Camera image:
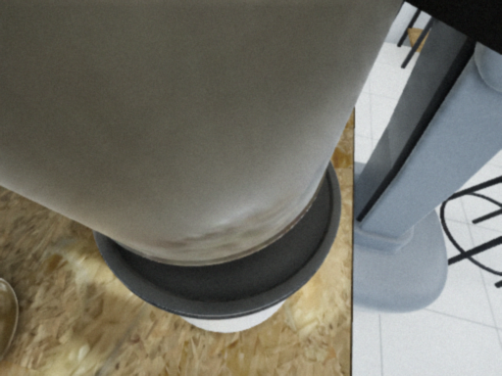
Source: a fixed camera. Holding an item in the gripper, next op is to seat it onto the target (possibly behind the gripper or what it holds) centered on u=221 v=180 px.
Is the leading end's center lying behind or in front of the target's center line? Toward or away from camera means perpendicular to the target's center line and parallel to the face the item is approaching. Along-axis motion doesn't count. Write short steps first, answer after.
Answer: Leading end at (206, 143), target at (221, 180)
Gap along the axis ≈ 17.9 mm
Pushed straight on, it lands at (209, 167)
Its miss has a component of 13.7 px away from the viewer
Scale that way ≈ 1.61 px/mm
Offset = 13.7 / 1.61 = 8.5 mm
=> behind
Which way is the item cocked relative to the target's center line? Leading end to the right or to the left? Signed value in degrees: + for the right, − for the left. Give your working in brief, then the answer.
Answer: Leading end at (206, 143)
50 mm back along its center line: (166, 23)
If it were straight, that would be at (188, 15)
The difference has a component of 22.1 px to the left
At about 3.89 px/mm, that's 22.1 / 3.89 = 5.7 mm
Its upper end leans asin(5.7 / 50) = 7° that way, so its leading end points to the right
=> 7
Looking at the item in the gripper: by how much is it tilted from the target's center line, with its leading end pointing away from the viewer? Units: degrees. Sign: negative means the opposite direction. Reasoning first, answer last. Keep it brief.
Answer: Leading end at (206, 143)
50 mm back along its center line: (166, 23)
If it were straight, that would be at (188, 15)
The difference has a component of 5.6 px toward the viewer
At about 1.78 px/mm, that's 5.6 / 1.78 = 3.1 mm
Its upper end leans asin(3.1 / 50) = 4° that way, so its leading end points away from the viewer
=> 4
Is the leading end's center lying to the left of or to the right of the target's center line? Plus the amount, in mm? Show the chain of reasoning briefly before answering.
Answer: Leading end at (206, 143), target at (221, 180)
Gap along the axis ≈ 17.9 mm
Pushed straight on, it lands at (209, 167)
Its miss has a component of 10.2 px to the left
Scale that way ≈ 2.0 px/mm
Offset = 10.2 / 2.0 = 5.1 mm
=> 5.1 mm left
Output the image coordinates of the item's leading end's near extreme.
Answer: (219, 263)
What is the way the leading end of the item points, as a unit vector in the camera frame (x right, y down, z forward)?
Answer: [0.04, 0.46, 0.89]
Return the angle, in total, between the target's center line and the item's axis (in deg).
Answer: 7
